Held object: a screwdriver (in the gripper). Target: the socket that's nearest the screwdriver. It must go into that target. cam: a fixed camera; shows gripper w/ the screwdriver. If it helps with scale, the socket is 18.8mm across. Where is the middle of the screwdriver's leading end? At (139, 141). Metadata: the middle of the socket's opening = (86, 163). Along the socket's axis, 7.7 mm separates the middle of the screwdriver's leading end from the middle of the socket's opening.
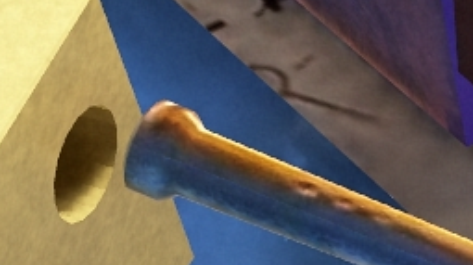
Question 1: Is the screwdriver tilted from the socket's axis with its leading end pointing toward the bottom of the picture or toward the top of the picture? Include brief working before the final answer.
Leading end at (139, 141)
30 mm back along its center line: (314, 212)
If it were straight, that would be at (312, 189)
The difference has a component of 21.2 px toward the bottom of the picture
At about 6.61 px/mm, that's 21.2 / 6.61 = 3.2 mm
Its back end leans asin(3.2 / 30) = 6° that way, so its leading end points toward the top of the picture
So: up
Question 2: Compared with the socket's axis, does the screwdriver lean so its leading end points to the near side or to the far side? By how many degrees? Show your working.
If it were straight, the screwdriver would be seen about 64° from end-on
It's seen about 73° from end-on
Its back end leans 73 - 64 = 9° to the far side, so its leading end points to the near side
So: near side, 9°
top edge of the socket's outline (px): (102, 104)
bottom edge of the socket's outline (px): (69, 223)
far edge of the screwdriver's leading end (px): (153, 145)
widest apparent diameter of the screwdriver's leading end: 97 px
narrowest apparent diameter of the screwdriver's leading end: 29 px
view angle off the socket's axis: 63°
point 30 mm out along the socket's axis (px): (256, 211)
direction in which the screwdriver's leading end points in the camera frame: [-0.91, -0.35, 0.24]
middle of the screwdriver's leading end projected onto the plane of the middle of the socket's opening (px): (96, 130)
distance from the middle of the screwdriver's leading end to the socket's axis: 5.5 mm
